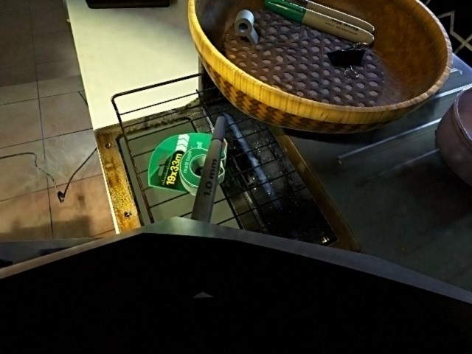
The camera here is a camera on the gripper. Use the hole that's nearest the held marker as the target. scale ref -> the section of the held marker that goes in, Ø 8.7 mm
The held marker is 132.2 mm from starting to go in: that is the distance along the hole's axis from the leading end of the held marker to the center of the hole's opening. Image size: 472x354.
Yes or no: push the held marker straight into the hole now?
Yes. It's lined up and straight, so guide it straight in.
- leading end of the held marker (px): (221, 118)
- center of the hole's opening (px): (243, 27)
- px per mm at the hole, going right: 0.9
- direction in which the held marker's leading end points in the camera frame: [0.12, -0.85, 0.50]
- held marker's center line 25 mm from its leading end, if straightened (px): (216, 143)
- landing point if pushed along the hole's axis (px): (243, 28)
